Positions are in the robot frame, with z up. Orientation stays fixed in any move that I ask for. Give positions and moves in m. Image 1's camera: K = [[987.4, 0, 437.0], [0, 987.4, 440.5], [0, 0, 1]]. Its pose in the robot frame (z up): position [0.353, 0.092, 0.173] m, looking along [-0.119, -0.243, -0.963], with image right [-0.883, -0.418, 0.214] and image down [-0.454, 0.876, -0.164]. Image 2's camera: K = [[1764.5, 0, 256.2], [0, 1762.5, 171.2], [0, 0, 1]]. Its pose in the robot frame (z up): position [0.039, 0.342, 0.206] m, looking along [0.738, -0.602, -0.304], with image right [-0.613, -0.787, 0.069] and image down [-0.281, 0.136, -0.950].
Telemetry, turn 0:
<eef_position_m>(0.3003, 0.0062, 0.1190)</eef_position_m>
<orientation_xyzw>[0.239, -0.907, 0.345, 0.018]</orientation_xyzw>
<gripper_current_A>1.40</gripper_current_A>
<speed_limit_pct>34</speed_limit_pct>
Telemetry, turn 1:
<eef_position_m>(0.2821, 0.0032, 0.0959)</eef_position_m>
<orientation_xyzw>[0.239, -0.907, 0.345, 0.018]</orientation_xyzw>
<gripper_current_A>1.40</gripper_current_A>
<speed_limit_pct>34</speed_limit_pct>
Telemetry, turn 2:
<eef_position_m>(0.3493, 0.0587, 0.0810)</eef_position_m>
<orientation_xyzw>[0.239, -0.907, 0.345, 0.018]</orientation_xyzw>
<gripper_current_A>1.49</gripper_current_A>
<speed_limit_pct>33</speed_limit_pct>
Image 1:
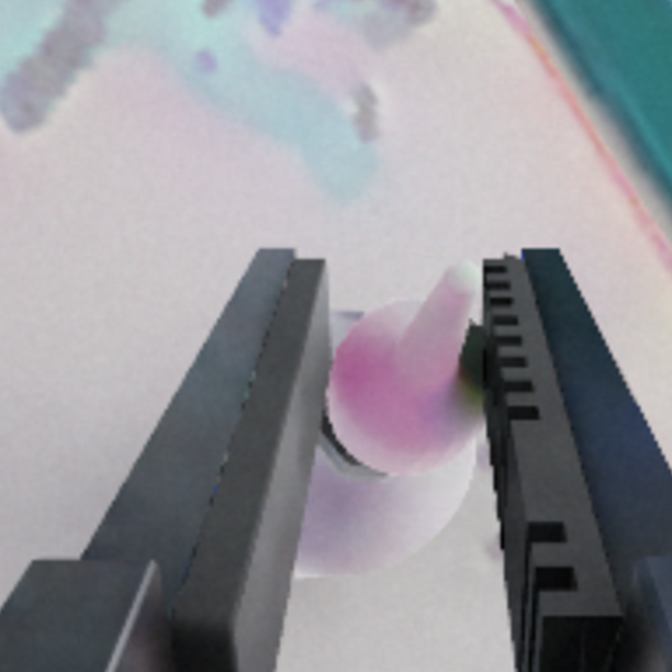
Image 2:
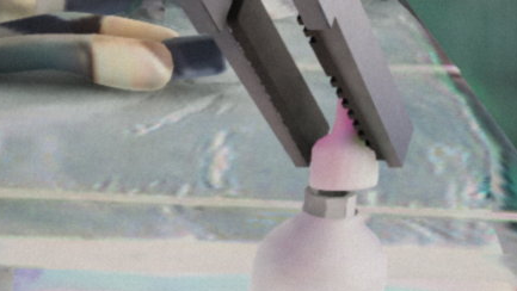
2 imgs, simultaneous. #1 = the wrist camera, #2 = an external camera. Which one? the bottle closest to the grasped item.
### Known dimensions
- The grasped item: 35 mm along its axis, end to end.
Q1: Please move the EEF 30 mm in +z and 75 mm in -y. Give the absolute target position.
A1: (0.3493, -0.0163, 0.1110)
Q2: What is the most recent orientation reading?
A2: [0.239, -0.907, 0.345, 0.018]
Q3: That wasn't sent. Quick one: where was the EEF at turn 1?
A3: (0.2821, 0.0032, 0.0959)
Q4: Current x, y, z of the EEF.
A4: (0.3493, 0.0587, 0.0810)
